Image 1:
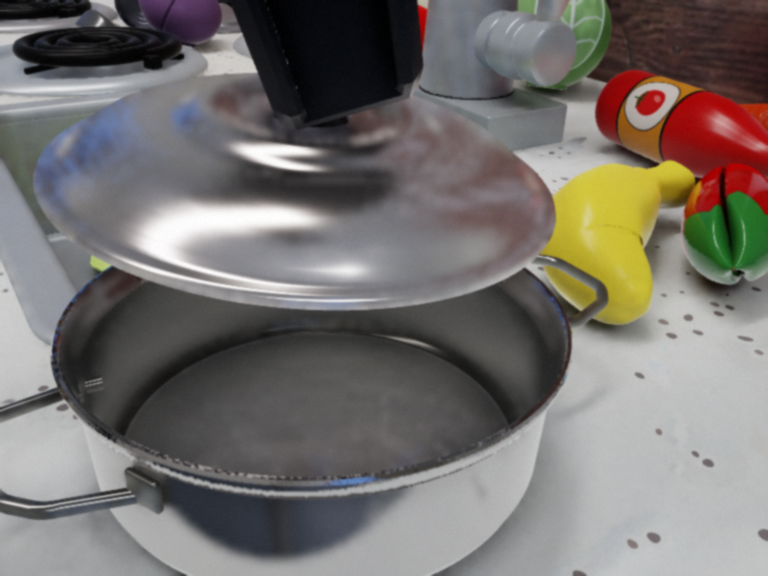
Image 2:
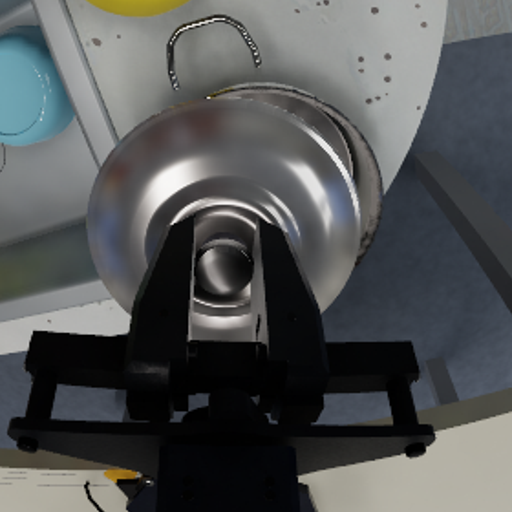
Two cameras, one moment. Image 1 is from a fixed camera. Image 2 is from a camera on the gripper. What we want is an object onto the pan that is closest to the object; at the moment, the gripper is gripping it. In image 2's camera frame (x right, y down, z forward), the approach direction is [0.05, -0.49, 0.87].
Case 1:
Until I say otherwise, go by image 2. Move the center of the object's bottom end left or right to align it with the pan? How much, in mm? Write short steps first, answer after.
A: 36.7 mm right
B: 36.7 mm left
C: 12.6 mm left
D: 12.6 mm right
Leading end at [224, 237], pan at [260, 209]
Gap along the axis ≈ 23.0 mm
Pushed straight on, it lands at [228, 208]
Its miss has a component of 32.0 px left
Scale that way ≈ 2.54 px/mm
Offset = 32.0 / 2.54 = 12.6 mm
Answer: D

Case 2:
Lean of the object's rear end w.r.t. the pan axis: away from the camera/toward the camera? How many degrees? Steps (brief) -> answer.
If it were straight, the object would be seen about 30° from end-on
It's seen about 25° from end-on
Its rear end leans 30 - 25 = 5° toward the camera, so its leading end points away from the camera
Answer: toward, 5°
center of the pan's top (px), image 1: [319, 308]
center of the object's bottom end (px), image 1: [306, 175]
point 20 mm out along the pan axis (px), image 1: [317, 214]
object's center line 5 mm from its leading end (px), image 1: [307, 152]
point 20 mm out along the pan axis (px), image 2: [260, 234]
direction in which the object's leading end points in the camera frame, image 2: [-0.02, -0.43, 0.90]
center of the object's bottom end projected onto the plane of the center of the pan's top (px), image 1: [308, 279]
